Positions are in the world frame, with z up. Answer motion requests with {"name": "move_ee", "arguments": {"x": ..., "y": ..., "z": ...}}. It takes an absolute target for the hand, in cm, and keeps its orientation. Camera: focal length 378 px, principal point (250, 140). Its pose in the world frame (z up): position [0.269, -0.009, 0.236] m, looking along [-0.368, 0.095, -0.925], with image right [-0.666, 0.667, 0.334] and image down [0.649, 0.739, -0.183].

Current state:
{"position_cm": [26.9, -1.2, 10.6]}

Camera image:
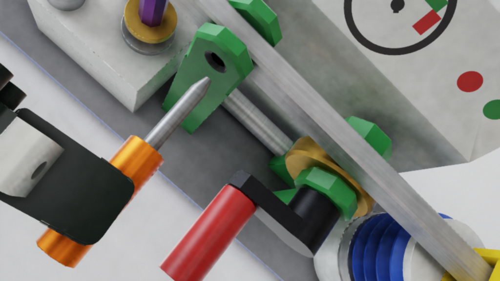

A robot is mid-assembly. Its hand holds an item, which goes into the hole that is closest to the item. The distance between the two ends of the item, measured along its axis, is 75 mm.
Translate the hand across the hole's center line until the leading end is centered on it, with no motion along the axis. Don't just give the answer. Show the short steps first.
Now at [26.9, -1.2, 10.6]
Move by [0.0, -0.3, -0.1]
x: 26.9 + 0.0 = 26.9
y: -1.2 - 0.3 = -1.5
z: 10.6 - 0.1 = 10.5
So: {"name": "move_ee", "arguments": {"x": 26.9, "y": -1.5, "z": 10.5}}
